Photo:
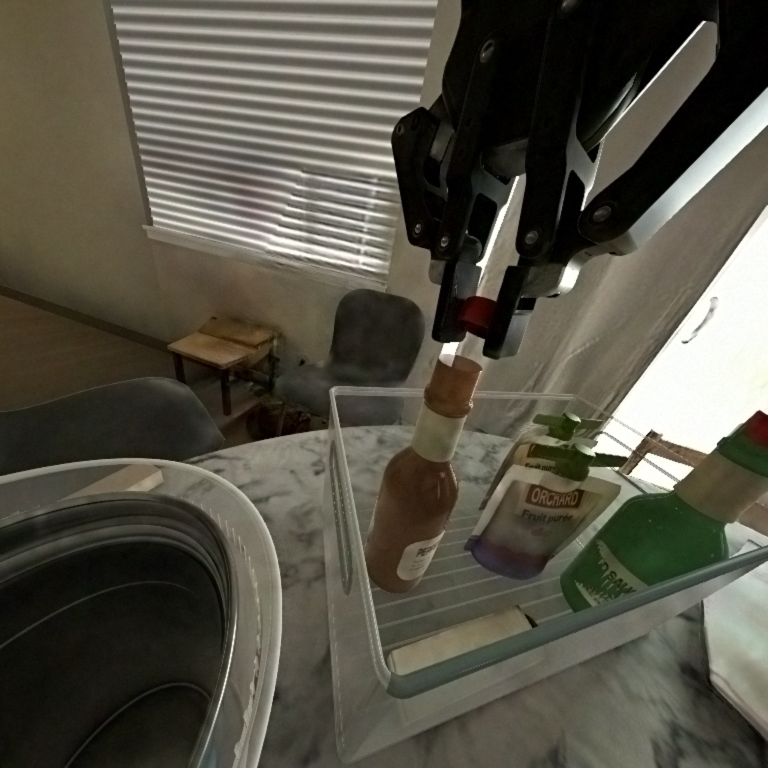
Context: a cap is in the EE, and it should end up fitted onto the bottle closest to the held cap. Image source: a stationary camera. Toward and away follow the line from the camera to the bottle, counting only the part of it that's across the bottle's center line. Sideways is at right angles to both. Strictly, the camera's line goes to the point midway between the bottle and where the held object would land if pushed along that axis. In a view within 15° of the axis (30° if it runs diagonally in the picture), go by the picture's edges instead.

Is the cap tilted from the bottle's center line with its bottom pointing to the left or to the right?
left
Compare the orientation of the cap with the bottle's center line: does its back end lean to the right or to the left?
right
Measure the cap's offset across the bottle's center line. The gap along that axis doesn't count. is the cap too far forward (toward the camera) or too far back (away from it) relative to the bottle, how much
too far back, 6 mm
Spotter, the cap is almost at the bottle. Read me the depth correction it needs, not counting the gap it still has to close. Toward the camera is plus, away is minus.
+6 mm
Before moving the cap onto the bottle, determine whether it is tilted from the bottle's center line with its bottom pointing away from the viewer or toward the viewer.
toward
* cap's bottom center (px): (479, 331)
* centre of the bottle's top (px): (460, 362)
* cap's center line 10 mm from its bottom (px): (489, 312)
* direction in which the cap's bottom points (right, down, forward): [-0.44, 0.89, 0.09]
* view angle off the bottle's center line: 72°
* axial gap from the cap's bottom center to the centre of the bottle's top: 16 mm
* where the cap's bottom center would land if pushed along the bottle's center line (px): (468, 361)
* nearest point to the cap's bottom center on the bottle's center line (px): (471, 331)
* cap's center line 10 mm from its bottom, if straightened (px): (487, 311)
